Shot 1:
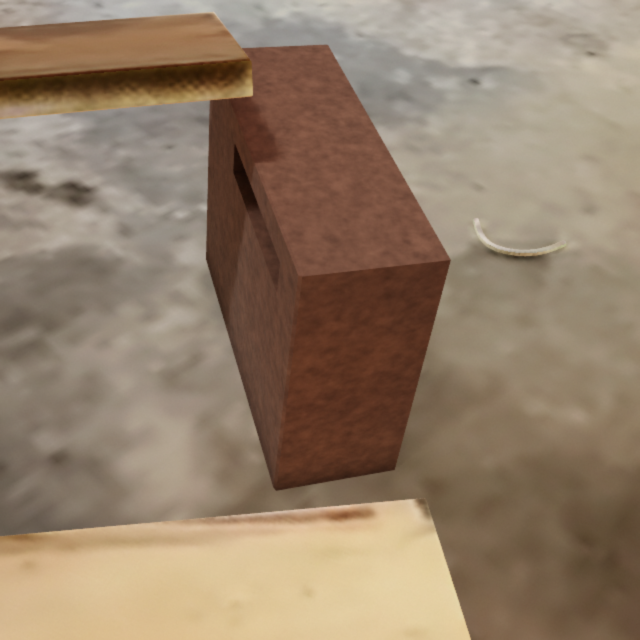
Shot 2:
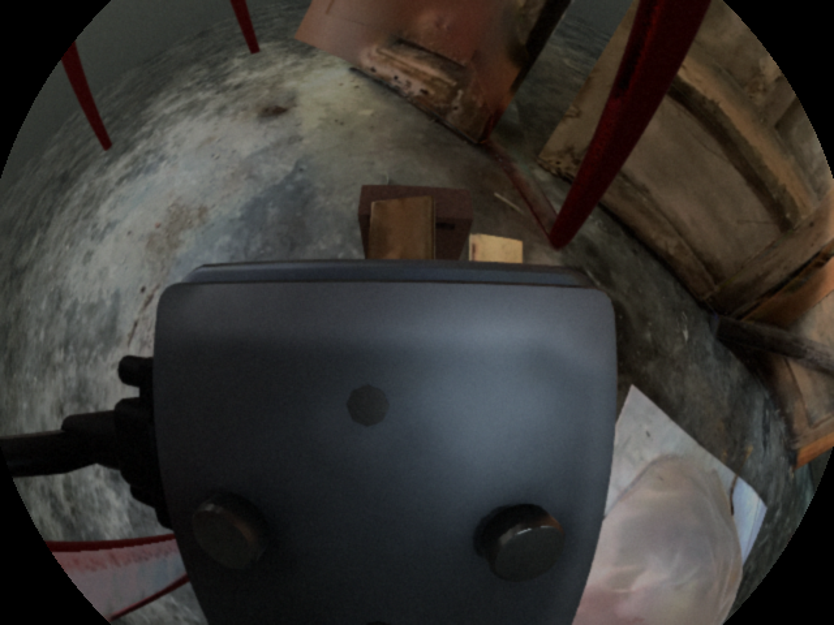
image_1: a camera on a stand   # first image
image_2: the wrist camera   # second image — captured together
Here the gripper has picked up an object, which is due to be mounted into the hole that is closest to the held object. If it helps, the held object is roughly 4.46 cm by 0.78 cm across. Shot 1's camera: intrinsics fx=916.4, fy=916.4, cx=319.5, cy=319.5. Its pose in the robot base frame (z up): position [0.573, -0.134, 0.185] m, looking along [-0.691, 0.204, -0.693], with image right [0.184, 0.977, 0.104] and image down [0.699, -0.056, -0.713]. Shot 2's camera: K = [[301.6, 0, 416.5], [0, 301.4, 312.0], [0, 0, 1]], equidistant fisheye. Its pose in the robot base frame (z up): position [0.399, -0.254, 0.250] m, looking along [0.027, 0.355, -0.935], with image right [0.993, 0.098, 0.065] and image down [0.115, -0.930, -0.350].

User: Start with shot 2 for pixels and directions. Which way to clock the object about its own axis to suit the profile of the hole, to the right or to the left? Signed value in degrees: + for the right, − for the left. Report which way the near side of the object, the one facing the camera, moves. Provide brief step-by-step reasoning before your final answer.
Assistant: Across its leading end, its midline runs from (373, 204) to (433, 197)
Matched to the hole, that would run from (372, 200) to (434, 202)
So it's rolled about 14° to the left
Answer: 14
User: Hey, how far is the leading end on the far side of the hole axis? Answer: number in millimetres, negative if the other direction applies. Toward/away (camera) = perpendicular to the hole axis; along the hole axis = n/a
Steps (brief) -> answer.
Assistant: Shot 2: leading end at (403, 200), hole at (426, 225)
Shot 1: leading end at (234, 50), hole at (254, 213)
Let g be the gap along the axis, d the offset away from shot 2's camera, and s the offset to the right in shot 2
s ≈ -18.3 mm
In shot 2 it looks -18.4 mm out along the axis: 0.8 g + 0.6 d + 0.03 s = -18.4
In shot 1 it looks -36.5 mm across the axis (down is positive): 0.81 d + 0.58 s = -36.5
Solving: g = 1.7 mm, d = -32.0 mm
Answer: -32.0
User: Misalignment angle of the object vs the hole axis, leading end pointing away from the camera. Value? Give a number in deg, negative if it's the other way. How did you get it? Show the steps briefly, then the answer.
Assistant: Leading end at (403, 200)
30 mm back along its center line: (401, 235)
If it were straight, that would be at (401, 234)
The difference has a component of 1.0 px further from the camera
At about 0.86 px/mm, that's 1.0 / 0.86 = 1.2 mm
Its back end leans asin(1.2 / 30) = 2° that way, so its leading end points nearer to the camera
Answer: -2
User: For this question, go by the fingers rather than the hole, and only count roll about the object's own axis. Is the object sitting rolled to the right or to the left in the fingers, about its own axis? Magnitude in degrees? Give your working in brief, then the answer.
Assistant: Across its leading end, its midline runs from (373, 204) to (433, 197)
Square in the fingers, that would run from (372, 200) to (434, 201)
So it's rolled about 13° to the left
Answer: 13 deg left
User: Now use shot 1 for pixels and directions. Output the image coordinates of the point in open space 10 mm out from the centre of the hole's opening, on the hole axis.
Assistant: (212, 217)
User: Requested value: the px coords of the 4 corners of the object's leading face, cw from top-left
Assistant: (214, 11), (256, 58), (258, 96), (216, 43)
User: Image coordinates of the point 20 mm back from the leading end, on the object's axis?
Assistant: (145, 57)
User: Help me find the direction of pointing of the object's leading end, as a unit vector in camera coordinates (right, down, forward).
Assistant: [0.96, -0.15, 0.24]
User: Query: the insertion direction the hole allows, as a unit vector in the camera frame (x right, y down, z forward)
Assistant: [0.96, -0.12, 0.27]
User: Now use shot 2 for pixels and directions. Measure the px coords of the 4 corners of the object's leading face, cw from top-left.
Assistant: (371, 201), (433, 194), (434, 200), (375, 208)
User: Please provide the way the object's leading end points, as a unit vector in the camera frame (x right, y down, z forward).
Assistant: [0.01, -0.95, 0.31]
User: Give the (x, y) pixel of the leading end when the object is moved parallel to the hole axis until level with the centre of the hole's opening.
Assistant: (403, 199)
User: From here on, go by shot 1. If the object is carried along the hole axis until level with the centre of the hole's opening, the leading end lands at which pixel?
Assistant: (241, 50)
